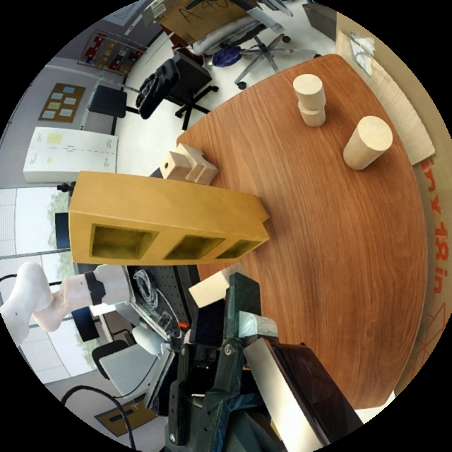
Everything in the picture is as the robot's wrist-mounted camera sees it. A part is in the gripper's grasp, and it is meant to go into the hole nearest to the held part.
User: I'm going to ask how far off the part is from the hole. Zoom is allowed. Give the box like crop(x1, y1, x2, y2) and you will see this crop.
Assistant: crop(150, 180, 290, 320)
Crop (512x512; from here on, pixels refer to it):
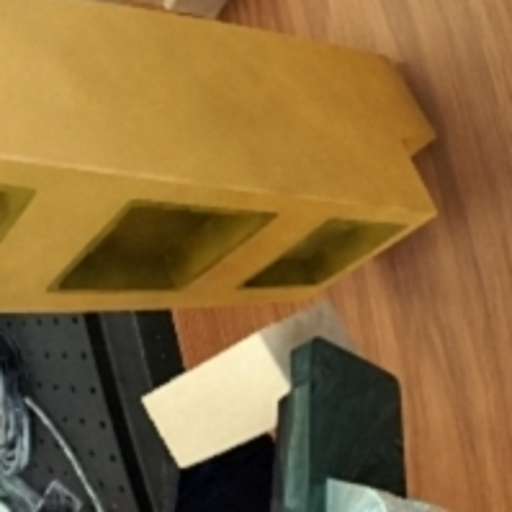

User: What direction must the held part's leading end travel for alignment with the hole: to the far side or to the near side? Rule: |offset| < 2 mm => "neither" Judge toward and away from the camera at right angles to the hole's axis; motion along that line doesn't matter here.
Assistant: Far side

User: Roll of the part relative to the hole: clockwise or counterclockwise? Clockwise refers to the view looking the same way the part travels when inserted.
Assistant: Clockwise

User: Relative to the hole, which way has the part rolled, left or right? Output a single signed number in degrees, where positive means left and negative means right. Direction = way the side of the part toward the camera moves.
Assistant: -10

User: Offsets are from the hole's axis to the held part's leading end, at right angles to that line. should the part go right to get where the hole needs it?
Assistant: no

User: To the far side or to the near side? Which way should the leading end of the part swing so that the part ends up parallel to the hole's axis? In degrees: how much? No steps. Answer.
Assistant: Far side, 9°

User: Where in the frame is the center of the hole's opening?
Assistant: (159, 254)

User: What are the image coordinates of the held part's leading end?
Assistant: (236, 348)

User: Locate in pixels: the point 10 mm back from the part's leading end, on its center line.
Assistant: (262, 395)

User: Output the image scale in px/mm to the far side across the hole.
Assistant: 1.9

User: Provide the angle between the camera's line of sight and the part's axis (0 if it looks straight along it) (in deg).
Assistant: 88°

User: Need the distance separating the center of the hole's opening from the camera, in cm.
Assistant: 12.3 cm

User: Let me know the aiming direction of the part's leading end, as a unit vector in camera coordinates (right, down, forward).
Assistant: [-0.49, -0.83, 0.26]

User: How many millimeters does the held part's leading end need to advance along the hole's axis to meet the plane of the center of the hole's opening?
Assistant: 24 mm

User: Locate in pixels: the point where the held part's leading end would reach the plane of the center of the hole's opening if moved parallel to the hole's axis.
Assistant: (197, 236)

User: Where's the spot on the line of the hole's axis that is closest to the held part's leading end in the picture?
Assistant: (194, 365)

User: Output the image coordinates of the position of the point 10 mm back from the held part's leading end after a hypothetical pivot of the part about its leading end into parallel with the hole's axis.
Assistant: (254, 399)
